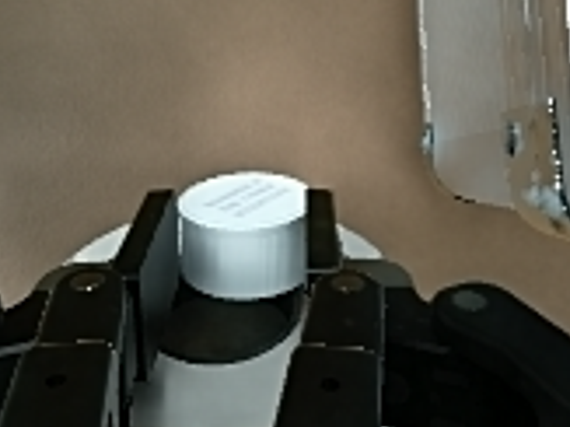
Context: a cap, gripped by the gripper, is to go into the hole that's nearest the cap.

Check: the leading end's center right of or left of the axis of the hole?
right
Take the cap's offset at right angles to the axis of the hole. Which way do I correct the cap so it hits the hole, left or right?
left
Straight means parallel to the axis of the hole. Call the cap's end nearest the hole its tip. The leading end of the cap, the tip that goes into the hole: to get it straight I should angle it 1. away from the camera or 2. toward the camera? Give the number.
1
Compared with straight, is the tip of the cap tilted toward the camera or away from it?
The tip is tilted 8° toward the camera.
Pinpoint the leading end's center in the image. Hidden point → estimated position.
(248, 263)
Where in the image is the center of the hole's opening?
(220, 304)
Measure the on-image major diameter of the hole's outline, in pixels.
147 px
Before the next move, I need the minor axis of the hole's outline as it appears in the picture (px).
97 px
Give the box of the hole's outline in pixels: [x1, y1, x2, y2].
[146, 260, 293, 358]
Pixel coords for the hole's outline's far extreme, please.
(220, 260)
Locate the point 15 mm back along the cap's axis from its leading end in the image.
(246, 199)
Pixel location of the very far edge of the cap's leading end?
(246, 233)
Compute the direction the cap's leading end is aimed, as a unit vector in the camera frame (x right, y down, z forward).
[0.02, 0.99, 0.17]
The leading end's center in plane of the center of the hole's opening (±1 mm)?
no
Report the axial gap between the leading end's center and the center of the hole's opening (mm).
9.0 mm
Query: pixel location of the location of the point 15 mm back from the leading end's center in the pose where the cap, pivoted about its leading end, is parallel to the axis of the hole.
(247, 204)
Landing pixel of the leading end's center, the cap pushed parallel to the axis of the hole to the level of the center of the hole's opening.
(249, 296)
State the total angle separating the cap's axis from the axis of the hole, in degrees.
8°
